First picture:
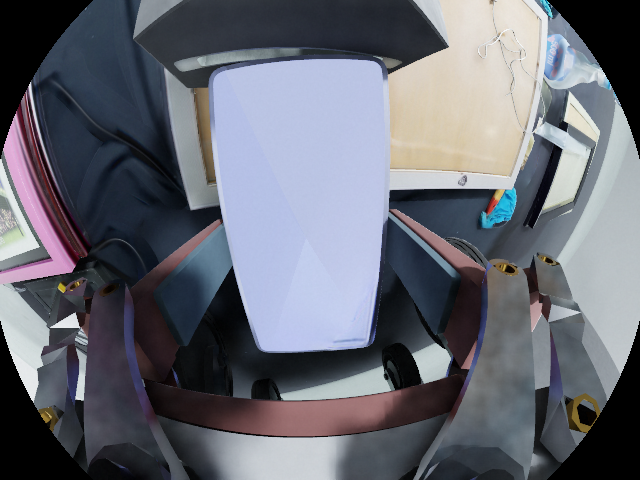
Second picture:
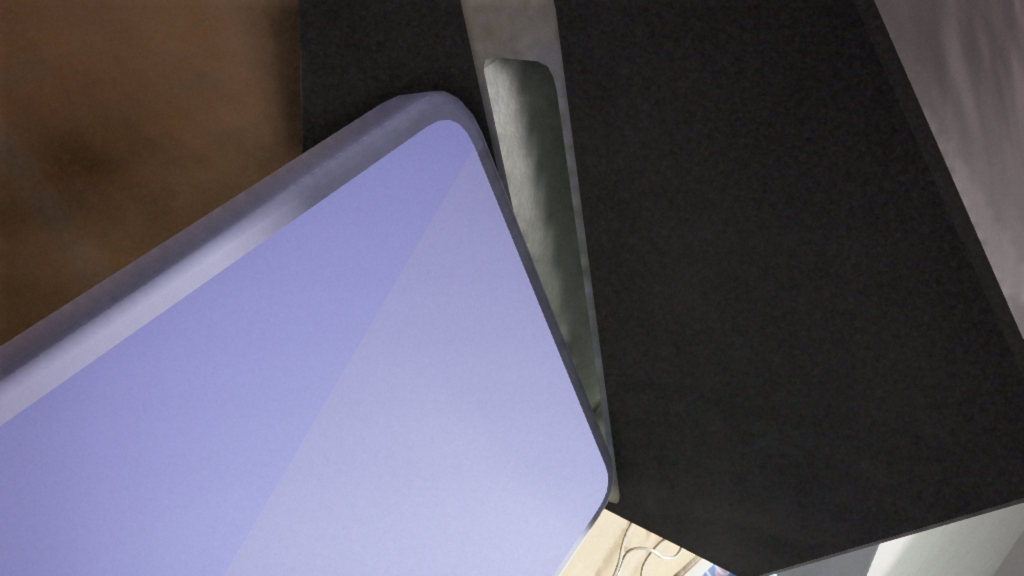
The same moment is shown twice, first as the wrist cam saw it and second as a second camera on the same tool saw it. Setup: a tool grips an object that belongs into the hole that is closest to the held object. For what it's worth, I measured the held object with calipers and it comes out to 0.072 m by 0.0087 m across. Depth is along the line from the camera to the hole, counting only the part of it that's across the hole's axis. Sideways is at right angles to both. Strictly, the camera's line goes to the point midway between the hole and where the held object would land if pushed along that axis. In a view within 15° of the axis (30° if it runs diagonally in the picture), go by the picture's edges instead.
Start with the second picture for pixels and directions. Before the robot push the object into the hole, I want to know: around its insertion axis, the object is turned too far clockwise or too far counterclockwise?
Too far counterclockwise
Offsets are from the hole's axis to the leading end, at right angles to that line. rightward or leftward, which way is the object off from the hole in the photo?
leftward
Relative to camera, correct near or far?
Near
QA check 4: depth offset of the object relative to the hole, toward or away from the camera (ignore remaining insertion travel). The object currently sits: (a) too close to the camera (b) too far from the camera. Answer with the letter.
b
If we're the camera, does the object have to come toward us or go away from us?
toward us
